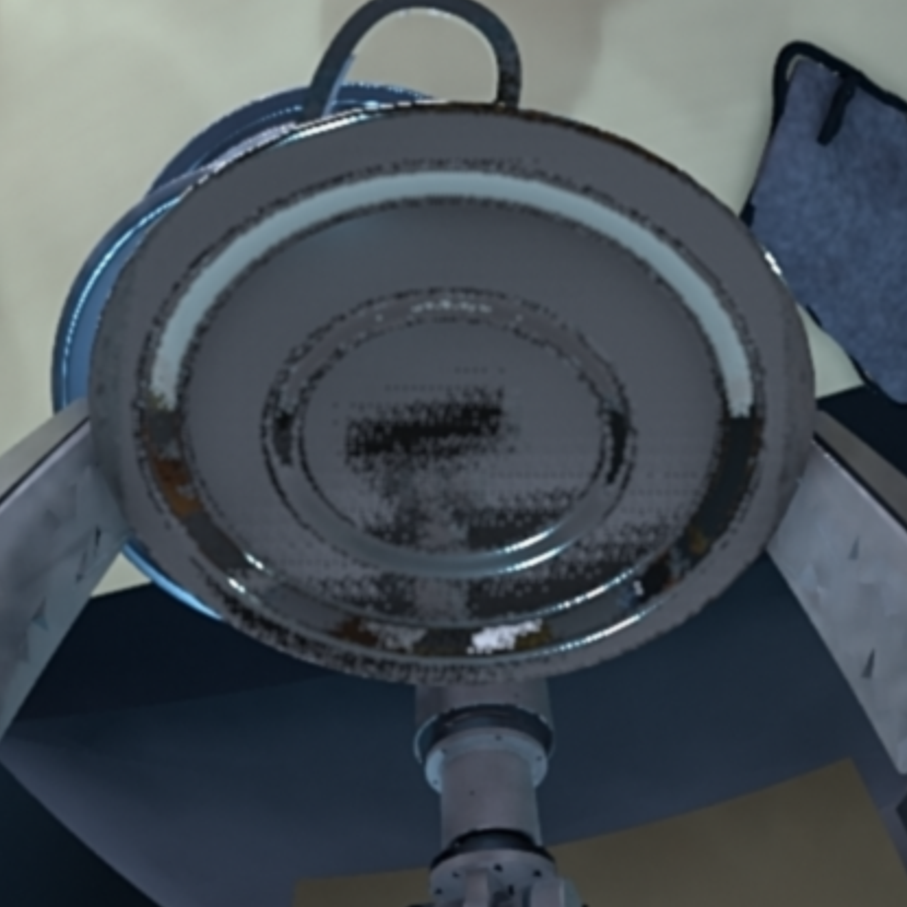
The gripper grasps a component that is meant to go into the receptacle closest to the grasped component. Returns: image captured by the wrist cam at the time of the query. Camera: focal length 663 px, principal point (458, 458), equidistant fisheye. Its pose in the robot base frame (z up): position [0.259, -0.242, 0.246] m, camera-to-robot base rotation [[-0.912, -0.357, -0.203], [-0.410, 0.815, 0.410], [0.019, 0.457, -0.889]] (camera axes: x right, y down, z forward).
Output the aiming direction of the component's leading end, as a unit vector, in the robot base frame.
[0.07, -0.23, -0.97]
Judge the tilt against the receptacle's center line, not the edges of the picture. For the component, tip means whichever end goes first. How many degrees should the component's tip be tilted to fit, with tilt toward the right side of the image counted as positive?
2.4°
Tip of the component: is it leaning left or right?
Left.
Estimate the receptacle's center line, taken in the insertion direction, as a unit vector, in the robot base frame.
[0.00, 0.00, -1.00]
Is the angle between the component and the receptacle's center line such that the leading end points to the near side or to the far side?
Near side
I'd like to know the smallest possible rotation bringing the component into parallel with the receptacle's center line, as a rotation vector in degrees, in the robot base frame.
[13, 4, 0]
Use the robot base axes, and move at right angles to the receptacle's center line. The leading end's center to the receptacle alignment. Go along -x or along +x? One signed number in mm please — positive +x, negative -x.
17.1
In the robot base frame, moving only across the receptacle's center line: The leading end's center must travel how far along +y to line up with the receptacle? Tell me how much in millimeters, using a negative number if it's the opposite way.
12.1
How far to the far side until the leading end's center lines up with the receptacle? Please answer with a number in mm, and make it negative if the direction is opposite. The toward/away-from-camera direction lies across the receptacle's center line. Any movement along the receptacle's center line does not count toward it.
9.8
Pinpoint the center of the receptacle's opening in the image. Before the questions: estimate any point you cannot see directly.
(288, 436)
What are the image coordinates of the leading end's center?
(450, 448)
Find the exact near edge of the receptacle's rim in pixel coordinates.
(348, 182)
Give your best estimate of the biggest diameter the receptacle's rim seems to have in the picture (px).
485
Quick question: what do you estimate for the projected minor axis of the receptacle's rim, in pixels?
440
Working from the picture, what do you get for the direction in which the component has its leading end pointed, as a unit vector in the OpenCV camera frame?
[0.01, -0.65, 0.76]
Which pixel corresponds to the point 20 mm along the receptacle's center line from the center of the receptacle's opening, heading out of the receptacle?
(248, 520)
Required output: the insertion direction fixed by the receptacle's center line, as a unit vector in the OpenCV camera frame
[-0.02, -0.46, 0.89]
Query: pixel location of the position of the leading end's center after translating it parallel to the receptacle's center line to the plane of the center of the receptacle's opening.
(449, 404)
